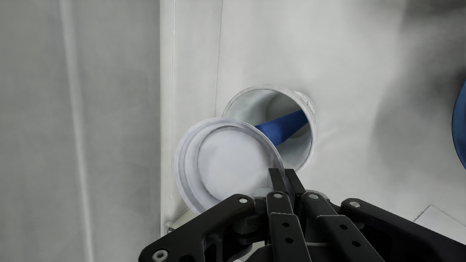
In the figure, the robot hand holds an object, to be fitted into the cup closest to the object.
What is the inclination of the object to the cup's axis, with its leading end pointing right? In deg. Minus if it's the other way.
-3

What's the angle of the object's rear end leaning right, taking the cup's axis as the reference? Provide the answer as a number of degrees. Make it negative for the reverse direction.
3

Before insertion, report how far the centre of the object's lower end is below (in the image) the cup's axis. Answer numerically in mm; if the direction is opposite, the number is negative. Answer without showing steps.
21.6

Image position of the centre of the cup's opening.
(263, 135)

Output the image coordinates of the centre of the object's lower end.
(234, 168)

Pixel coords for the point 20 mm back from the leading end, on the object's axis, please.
(224, 177)

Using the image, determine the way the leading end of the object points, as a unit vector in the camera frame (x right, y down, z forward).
[0.38, -0.19, 0.91]

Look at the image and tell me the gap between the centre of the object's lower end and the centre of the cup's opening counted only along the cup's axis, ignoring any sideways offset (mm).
32.9 mm

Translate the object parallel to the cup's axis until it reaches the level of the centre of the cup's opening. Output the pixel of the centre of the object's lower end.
(249, 155)

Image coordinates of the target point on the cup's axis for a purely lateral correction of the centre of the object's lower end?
(250, 145)
